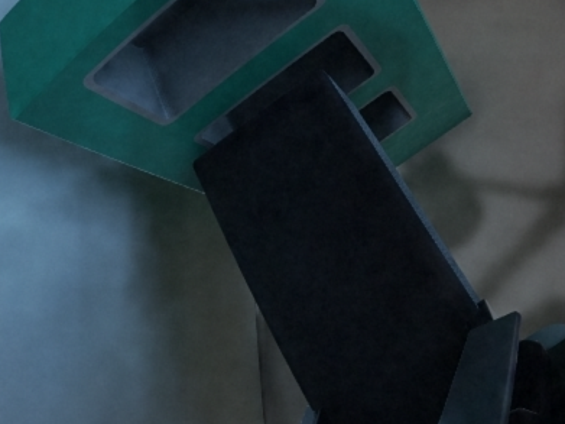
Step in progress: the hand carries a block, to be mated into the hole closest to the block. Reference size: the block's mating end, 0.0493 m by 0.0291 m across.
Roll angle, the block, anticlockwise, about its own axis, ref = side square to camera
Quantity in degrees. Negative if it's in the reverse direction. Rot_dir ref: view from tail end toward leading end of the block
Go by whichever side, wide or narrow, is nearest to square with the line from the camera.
13
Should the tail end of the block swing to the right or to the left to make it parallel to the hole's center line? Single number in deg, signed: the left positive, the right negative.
1
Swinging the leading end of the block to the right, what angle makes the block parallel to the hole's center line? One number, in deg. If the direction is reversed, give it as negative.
1
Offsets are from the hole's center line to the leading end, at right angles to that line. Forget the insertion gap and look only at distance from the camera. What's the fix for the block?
Move it toward the camera.
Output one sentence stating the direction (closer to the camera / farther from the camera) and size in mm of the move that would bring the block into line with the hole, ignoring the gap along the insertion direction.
Move it 7.3 mm closer to the camera.
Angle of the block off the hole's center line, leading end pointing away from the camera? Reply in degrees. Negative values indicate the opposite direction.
0
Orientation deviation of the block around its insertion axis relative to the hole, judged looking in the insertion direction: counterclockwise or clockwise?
clockwise
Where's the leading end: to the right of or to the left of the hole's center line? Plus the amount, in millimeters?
Left, 8.9 mm
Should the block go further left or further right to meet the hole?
right
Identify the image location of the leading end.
(272, 128)
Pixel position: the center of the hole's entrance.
(291, 102)
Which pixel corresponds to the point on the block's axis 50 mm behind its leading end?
(349, 265)
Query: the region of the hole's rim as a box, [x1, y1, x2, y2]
[198, 28, 376, 163]
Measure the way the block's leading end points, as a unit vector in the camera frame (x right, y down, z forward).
[-0.49, -0.79, 0.38]
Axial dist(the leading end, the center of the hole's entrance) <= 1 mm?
Yes
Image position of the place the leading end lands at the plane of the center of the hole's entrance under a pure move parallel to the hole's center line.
(271, 127)
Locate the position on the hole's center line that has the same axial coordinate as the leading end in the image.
(292, 103)
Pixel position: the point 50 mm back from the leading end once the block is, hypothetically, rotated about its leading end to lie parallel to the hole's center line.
(347, 265)
